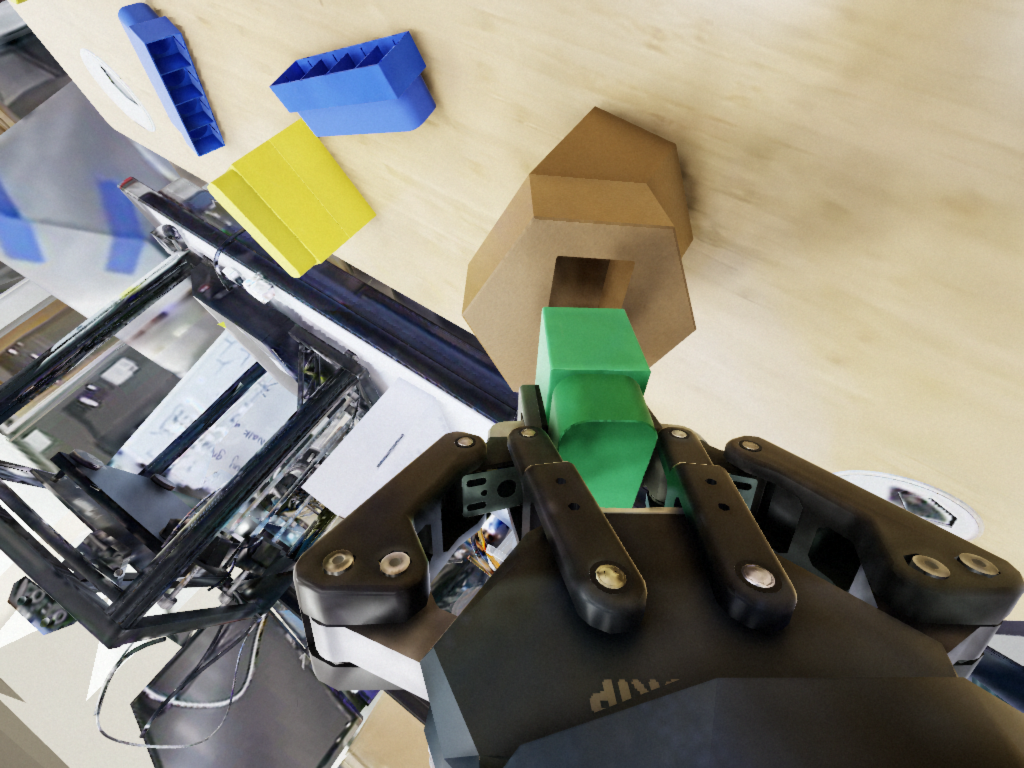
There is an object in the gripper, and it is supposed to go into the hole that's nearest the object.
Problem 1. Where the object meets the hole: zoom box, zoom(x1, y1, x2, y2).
zoom(340, 170, 720, 550)
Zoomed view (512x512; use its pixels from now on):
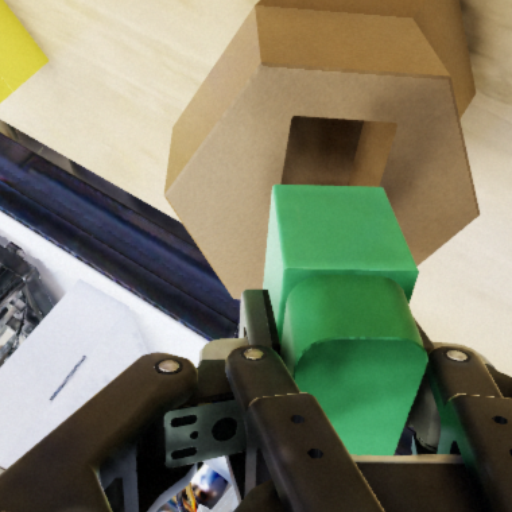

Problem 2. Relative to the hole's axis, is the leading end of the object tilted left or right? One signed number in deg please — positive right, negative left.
-1

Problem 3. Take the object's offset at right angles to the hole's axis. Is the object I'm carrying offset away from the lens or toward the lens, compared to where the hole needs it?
It's offset away from the lens.

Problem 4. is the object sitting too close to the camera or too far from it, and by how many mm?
too far from the camera, 4 mm

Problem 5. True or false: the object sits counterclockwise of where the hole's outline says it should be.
True.

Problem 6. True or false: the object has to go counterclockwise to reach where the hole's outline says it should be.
False.

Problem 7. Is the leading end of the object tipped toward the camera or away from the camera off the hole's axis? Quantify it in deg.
4 degrees away

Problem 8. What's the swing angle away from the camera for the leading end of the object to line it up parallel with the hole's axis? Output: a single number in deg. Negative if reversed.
-4

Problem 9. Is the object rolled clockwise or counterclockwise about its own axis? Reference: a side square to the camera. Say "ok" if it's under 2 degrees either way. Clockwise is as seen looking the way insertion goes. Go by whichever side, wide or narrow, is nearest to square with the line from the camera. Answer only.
Clockwise

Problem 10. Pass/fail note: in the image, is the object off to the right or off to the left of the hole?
Off to the left

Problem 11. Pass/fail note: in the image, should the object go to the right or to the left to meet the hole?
To the right
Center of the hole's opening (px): (324, 206)
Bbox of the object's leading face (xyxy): [257, 183, 384, 345]
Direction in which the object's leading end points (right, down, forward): [-0.01, -0.64, 0.77]
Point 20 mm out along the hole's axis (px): (333, 244)

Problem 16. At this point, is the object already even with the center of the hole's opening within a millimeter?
No
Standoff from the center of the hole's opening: 27 mm
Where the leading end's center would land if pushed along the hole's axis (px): (305, 221)
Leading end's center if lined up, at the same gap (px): (336, 259)
